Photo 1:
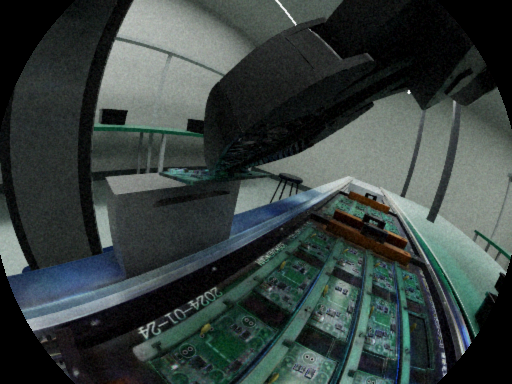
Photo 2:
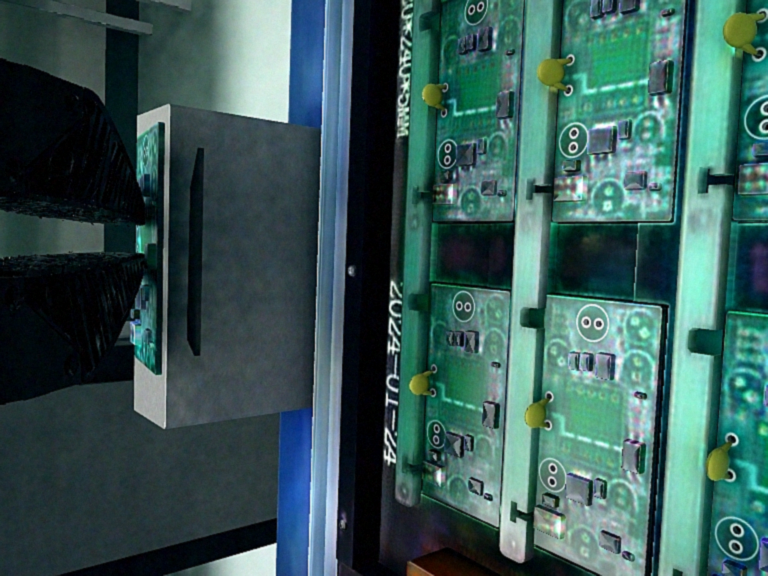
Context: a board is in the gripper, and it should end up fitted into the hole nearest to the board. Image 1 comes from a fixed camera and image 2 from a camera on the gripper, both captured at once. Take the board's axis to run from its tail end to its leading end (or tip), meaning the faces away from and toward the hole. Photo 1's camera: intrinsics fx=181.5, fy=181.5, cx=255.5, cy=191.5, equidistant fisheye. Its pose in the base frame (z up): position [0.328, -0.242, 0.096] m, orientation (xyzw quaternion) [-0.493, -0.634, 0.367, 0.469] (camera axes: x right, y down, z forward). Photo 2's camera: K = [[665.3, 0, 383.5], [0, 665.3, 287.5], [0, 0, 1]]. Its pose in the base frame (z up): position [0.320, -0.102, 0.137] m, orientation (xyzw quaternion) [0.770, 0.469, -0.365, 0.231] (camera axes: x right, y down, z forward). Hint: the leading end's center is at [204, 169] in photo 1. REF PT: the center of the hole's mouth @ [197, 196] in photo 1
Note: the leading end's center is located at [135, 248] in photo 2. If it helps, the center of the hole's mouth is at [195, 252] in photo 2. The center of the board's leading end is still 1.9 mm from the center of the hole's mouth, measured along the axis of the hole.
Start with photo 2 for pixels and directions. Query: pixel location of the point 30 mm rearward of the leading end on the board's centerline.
[155, 249]
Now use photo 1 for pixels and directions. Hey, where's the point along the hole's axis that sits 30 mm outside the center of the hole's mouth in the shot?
[228, 215]
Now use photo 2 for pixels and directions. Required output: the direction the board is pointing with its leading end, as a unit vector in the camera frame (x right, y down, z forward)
[-0.50, -0.07, 0.86]
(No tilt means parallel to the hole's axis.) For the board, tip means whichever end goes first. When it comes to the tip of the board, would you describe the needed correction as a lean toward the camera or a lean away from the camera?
Toward
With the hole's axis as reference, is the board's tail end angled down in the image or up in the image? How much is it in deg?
0 degrees
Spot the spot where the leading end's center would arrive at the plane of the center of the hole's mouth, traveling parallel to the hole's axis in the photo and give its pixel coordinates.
[133, 248]
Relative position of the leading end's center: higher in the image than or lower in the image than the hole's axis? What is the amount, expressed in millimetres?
0 mm
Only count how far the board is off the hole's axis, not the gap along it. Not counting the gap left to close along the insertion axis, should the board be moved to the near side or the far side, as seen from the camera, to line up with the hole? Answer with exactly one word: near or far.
far
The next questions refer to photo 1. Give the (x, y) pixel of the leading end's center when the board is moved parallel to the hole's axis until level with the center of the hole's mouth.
[202, 168]
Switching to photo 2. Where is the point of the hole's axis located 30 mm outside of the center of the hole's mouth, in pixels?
[237, 255]
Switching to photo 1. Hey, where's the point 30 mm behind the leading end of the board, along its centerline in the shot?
[239, 176]
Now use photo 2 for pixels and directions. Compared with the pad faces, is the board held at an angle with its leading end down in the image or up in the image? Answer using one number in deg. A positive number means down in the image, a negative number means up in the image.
0
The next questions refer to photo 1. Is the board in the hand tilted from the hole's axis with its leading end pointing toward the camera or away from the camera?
away
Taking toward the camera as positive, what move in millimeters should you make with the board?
-8 mm
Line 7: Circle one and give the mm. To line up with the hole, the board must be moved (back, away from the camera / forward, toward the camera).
Back, away from the camera, 8 mm
